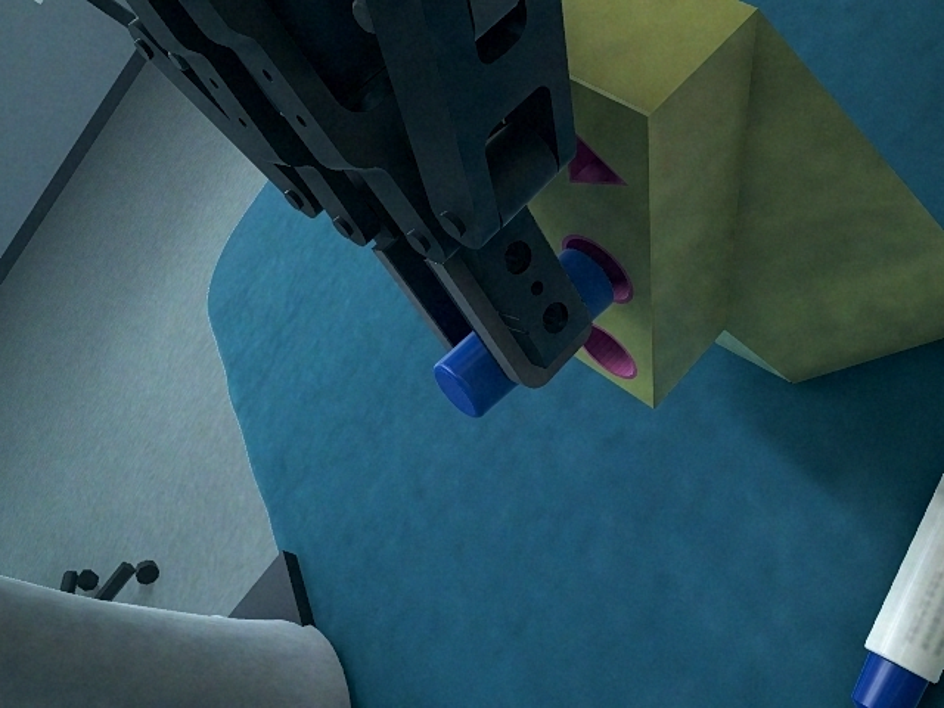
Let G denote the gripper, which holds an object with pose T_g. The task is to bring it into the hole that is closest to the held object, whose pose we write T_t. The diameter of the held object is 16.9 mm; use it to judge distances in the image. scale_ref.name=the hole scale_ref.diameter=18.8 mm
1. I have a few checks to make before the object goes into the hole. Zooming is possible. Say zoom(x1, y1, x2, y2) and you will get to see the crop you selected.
zoom(400, 170, 660, 430)
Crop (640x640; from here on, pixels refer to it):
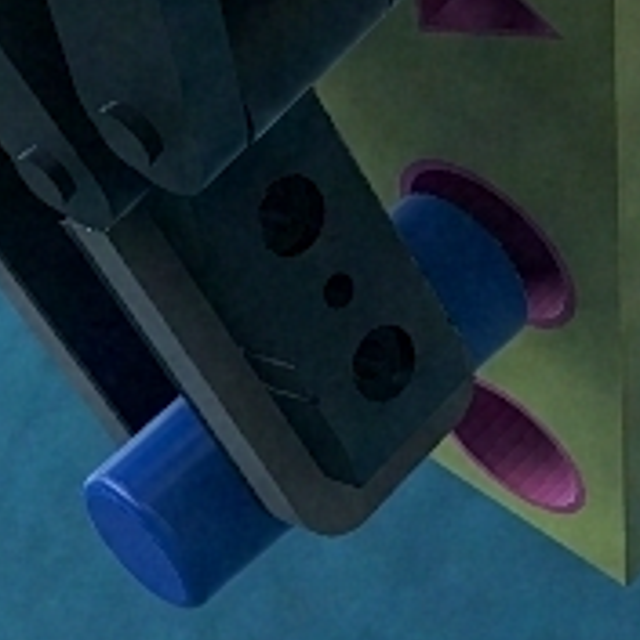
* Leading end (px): (461, 265)
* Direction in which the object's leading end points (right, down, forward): [0.71, -0.62, 0.33]
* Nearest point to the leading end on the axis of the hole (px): (464, 268)
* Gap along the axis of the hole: 3.3 mm
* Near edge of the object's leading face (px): (492, 234)
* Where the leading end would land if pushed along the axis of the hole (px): (484, 242)
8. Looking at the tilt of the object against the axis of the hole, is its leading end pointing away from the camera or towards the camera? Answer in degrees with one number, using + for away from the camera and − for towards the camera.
3
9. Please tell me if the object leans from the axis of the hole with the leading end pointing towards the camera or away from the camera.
Away
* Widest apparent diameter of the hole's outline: 197 px
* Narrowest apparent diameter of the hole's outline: 87 px
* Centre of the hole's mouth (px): (486, 245)
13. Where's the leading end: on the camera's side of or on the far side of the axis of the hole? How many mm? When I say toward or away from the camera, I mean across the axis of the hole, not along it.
Camera's side, 0.2 mm
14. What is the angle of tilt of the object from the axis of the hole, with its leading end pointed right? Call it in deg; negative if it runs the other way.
4
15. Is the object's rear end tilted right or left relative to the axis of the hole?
Left
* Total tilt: 5 degrees
